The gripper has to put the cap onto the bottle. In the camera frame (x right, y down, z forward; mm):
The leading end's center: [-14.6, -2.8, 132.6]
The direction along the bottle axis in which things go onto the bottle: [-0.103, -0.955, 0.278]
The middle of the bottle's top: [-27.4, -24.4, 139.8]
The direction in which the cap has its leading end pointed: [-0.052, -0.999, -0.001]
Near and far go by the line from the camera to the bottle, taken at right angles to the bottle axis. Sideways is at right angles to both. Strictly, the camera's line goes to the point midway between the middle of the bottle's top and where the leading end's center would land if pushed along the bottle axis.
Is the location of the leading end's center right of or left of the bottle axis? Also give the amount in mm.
Right, 10.2 mm
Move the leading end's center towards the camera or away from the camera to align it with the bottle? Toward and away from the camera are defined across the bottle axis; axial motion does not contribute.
Away
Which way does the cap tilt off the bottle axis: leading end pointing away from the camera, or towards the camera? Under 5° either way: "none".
Towards
